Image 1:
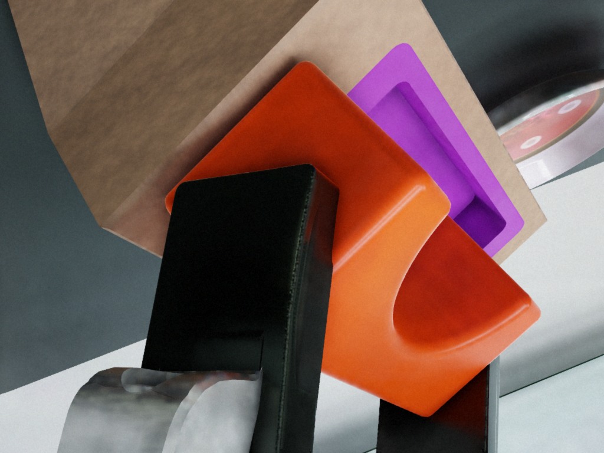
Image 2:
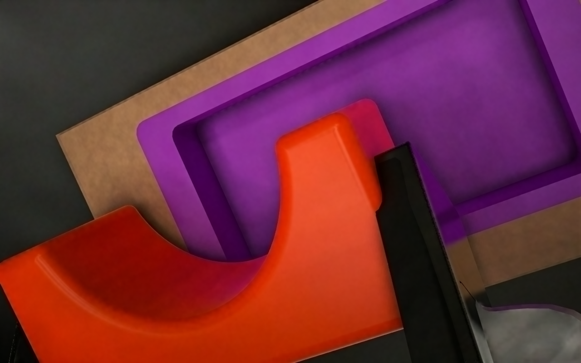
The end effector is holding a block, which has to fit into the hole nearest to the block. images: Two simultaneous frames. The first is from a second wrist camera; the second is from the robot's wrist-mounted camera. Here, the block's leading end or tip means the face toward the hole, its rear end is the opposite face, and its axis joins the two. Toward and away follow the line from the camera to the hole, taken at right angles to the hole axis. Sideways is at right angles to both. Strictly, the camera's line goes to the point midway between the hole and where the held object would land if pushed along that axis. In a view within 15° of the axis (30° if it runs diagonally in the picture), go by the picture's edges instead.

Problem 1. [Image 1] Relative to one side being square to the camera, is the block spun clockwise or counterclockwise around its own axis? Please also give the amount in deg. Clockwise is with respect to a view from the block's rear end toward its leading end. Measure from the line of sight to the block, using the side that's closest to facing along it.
Counterclockwise, 6 deg
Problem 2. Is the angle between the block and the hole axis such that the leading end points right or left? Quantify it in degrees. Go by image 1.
Right, 1 deg
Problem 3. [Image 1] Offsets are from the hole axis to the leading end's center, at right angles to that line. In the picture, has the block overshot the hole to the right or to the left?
It has overshot to the left.
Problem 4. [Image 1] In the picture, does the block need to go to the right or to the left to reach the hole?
It needs to go to the right.
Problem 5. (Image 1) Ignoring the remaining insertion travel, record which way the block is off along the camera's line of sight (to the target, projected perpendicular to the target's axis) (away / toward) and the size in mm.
Toward, 24.3 mm
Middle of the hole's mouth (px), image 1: [402, 225]
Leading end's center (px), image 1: [327, 208]
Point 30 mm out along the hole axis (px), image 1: [503, 329]
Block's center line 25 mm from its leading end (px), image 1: [411, 307]
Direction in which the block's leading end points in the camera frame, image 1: [-0.50, -0.63, 0.60]
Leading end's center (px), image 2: [255, 234]
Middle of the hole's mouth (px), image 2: [363, 147]
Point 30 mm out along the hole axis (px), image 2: [327, 177]
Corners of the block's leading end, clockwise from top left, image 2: [94, 219], [373, 94], [441, 252], [157, 351]
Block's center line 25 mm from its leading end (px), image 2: [201, 282]
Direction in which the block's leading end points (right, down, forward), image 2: [0.26, -0.20, 0.95]
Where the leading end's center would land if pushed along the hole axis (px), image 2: [258, 232]
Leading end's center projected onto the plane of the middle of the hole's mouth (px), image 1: [321, 201]
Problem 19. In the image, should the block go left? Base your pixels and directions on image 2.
No
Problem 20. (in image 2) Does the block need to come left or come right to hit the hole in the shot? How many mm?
Right, 19.5 mm
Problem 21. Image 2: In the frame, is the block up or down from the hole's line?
It's down from the line in the frame.
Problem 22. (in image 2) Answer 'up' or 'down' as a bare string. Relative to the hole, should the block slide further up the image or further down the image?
up
